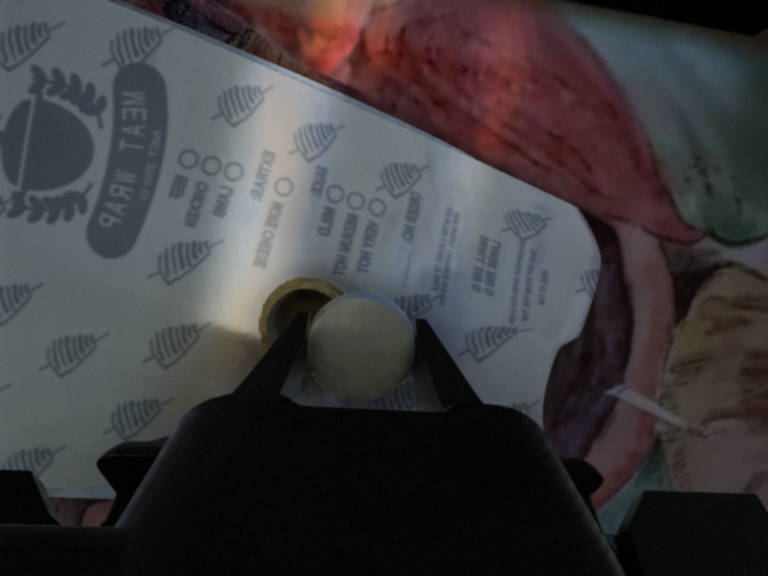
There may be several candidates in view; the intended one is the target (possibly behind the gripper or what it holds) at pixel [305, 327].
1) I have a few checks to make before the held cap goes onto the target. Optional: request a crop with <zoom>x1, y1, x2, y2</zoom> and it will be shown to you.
<zoom>250, 150, 600, 500</zoom>
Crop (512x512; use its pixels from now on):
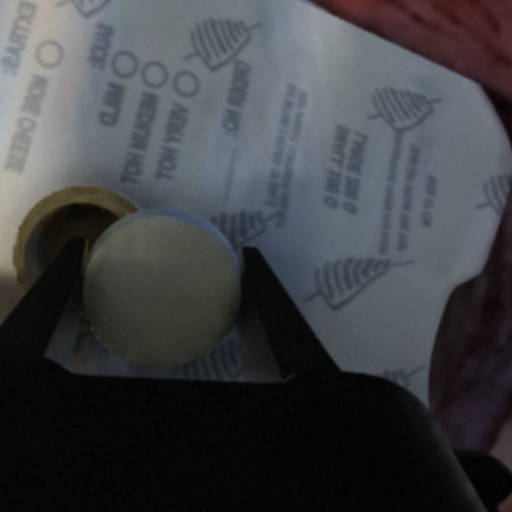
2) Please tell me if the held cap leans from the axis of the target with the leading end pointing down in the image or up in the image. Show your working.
Leading end at [162, 282]
10 mm back along its center line: [162, 297]
If it were straight, that would be at [161, 289]
The difference has a component of 8.0 px down in the image
At about 4.2 px/mm, that's 8.0 / 4.2 = 1.9 mm
Its tail end leans asin(1.9 / 10) = 11° that way, so its leading end points up in the image
Final answer: up
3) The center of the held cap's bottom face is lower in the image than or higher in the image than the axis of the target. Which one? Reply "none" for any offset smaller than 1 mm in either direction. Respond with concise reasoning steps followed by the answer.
Leading end at [162, 282], target at [81, 259]
Gap along the axis ≈ 5.7 mm
Pushed straight on, it lands at [162, 279]
Its miss has a component of 20.1 px down in the image
Scale that way ≈ 3.82 px/mm
Offset = 20.1 / 3.82 = 5.3 mm
Final answer: lower
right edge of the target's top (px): [146, 259]
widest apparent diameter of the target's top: 131 px
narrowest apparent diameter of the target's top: 128 px
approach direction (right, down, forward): [-0.04, -0.03, 1.00]
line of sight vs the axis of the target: 11°
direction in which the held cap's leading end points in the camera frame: [-0.06, -0.23, 0.97]
